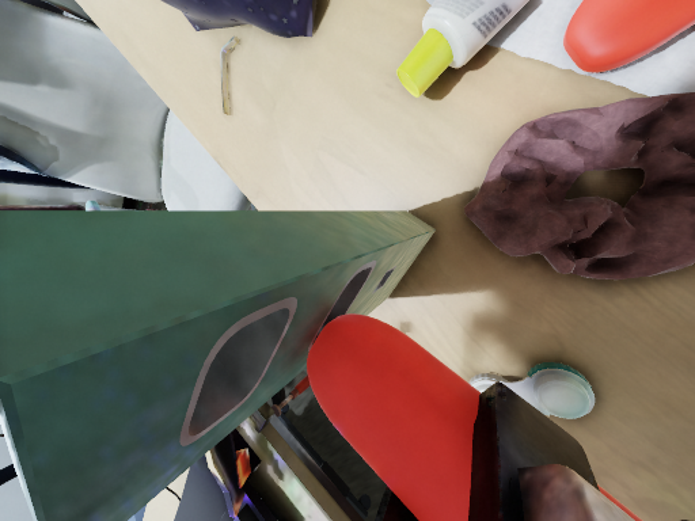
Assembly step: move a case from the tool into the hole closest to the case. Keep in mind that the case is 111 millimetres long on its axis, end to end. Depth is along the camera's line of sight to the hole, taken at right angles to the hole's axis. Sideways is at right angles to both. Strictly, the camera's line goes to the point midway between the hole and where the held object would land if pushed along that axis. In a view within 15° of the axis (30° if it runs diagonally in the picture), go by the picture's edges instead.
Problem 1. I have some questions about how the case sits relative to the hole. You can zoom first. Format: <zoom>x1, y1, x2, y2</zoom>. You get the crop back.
<zoom>130, 161, 490, 521</zoom>
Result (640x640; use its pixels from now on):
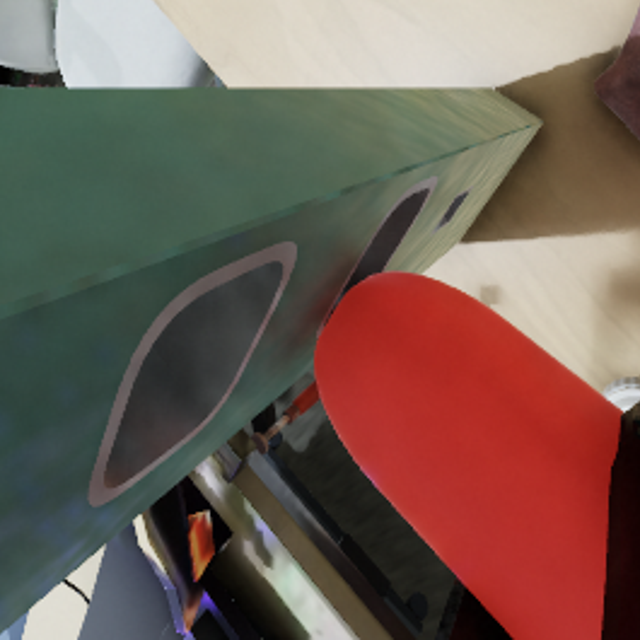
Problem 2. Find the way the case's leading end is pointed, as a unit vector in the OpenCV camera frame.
[-0.76, -0.58, 0.30]
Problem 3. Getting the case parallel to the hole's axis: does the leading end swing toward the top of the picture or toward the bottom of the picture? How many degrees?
Up, 1°
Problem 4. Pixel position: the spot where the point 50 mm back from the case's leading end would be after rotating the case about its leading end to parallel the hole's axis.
[564, 528]
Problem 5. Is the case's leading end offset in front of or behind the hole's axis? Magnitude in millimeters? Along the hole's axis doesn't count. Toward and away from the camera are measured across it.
Can't tell exactly from this view: probably between 11 mm in front and 1 mm in front. I'd look again from closer, or from another side.
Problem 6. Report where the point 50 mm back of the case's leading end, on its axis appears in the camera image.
[565, 522]
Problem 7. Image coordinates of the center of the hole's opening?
[376, 259]
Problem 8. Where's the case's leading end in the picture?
[339, 310]
